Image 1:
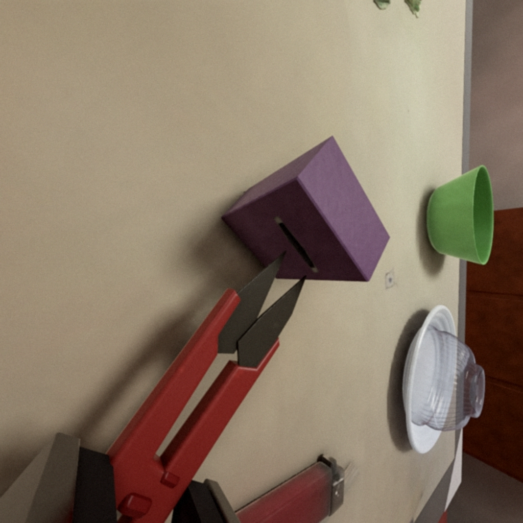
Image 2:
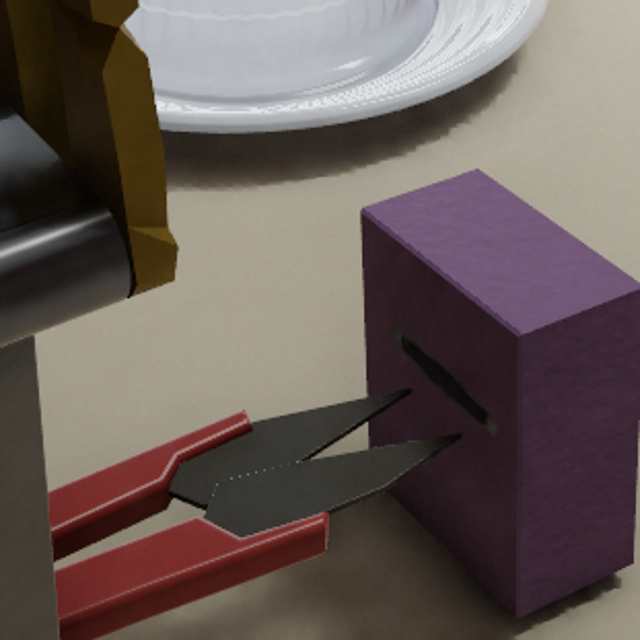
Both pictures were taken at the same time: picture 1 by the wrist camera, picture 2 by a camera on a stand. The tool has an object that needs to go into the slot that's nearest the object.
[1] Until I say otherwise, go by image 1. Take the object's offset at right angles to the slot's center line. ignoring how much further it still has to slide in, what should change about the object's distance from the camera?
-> make it closer
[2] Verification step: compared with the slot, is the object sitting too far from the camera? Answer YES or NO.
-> YES
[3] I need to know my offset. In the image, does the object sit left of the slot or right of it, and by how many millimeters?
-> Right of it, 2.8 mm
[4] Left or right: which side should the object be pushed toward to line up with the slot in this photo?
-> left
